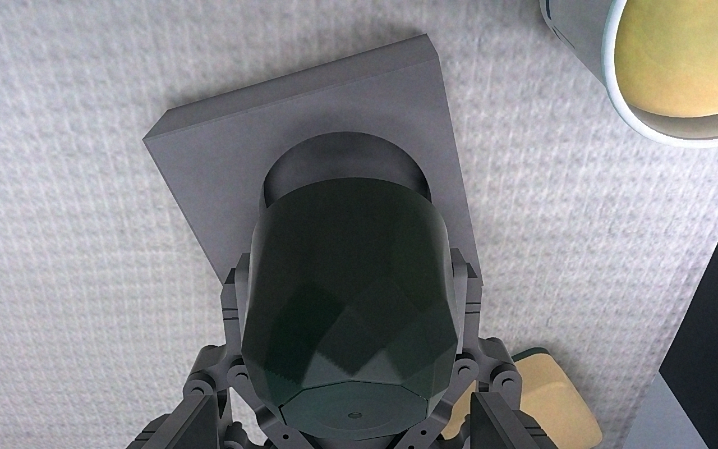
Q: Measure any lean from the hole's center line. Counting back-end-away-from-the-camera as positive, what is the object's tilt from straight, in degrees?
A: 16 degrees
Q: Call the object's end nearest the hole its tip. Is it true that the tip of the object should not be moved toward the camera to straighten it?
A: Yes
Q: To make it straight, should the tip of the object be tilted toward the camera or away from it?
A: The tip should be tilted 16° away from the camera.
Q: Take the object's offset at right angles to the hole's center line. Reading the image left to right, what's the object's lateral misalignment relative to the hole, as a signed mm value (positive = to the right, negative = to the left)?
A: +2.1 mm
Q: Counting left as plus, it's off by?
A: -2.1 mm
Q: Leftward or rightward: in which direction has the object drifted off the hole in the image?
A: Rightward
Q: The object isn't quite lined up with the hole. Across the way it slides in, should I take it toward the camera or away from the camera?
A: away
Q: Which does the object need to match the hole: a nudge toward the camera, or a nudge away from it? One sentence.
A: It needs a nudge away from the camera.
